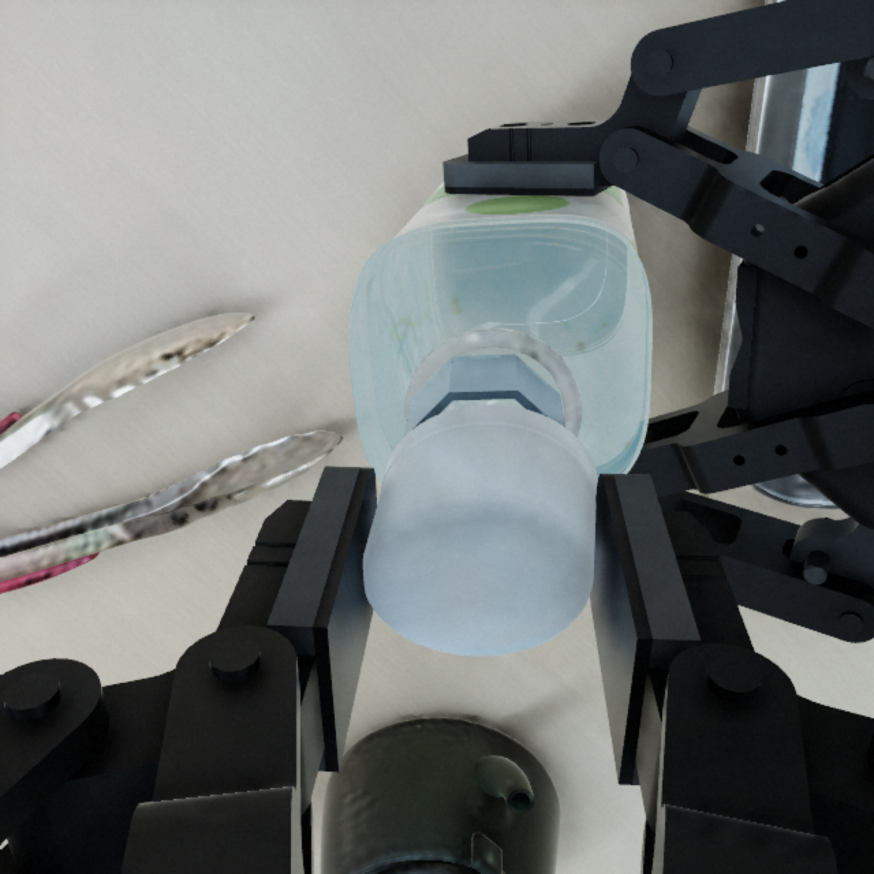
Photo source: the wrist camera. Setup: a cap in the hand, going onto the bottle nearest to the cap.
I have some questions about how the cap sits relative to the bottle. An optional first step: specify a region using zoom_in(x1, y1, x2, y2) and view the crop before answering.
zoom_in(340, 310, 650, 620)
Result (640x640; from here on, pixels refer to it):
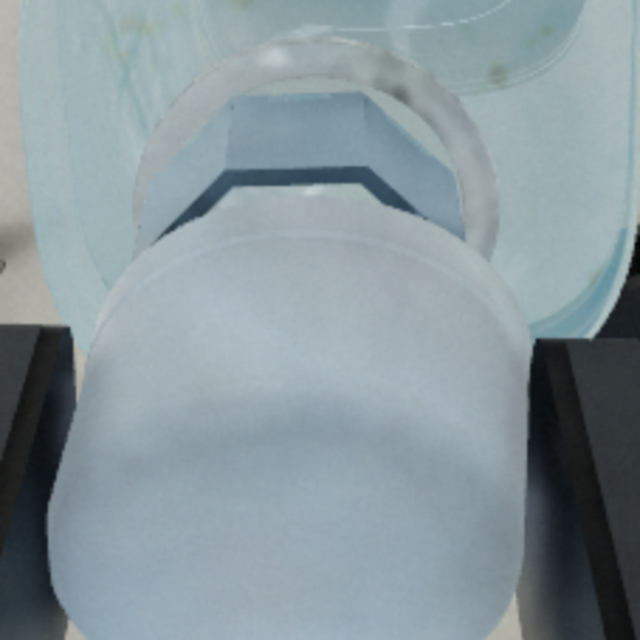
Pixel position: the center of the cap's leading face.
(310, 366)
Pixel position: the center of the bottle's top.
(302, 322)
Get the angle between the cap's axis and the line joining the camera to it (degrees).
43°
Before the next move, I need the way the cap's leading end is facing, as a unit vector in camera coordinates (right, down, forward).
[0.06, -0.64, 0.77]
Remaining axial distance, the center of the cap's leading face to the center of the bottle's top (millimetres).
7.8 mm
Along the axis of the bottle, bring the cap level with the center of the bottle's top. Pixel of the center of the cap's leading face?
(310, 319)
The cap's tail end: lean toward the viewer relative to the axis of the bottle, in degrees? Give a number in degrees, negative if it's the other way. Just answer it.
-15
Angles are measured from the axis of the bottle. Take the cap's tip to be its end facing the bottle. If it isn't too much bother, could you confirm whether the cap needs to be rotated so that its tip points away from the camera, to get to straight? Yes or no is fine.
Yes
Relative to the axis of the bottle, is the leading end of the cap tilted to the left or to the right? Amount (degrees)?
right, 1°
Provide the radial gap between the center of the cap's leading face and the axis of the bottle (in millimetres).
0.6 mm
